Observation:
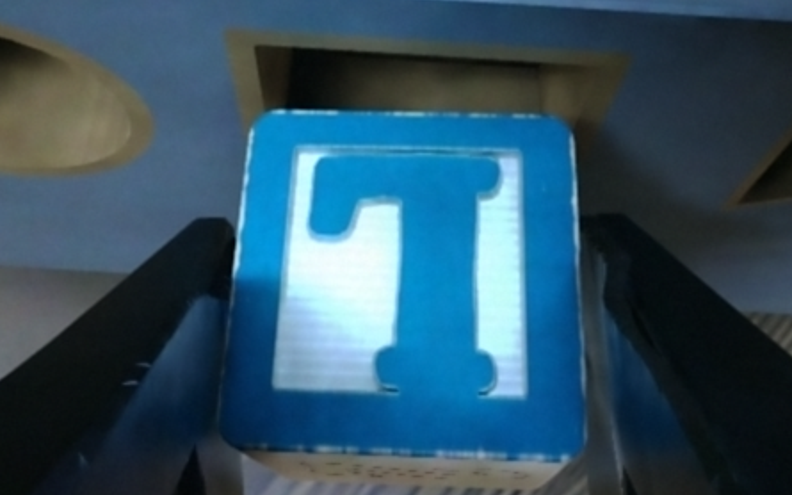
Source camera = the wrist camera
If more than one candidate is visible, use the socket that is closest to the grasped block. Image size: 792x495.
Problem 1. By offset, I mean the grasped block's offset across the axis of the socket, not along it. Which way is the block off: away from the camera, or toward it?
away

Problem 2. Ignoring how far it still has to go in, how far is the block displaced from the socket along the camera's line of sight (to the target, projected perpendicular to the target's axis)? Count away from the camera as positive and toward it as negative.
+4.1 mm

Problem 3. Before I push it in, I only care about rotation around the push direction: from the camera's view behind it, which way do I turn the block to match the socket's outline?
Clockwise

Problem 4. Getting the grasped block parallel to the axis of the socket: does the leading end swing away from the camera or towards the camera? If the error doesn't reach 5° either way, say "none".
none

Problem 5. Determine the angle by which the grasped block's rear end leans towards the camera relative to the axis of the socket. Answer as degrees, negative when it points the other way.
-3

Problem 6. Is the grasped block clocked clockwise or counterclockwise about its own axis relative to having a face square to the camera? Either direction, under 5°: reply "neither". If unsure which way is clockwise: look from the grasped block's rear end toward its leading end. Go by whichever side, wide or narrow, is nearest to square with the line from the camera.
neither

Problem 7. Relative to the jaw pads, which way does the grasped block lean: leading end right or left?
Right
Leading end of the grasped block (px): [414, 168]
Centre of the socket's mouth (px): [417, 132]
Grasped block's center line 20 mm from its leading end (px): [408, 358]
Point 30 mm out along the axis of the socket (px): [404, 432]
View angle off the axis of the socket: 63°
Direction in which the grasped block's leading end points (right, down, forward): [0.04, -0.88, 0.47]
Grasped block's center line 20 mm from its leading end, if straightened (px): [406, 356]
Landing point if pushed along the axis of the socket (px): [415, 149]
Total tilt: 3°
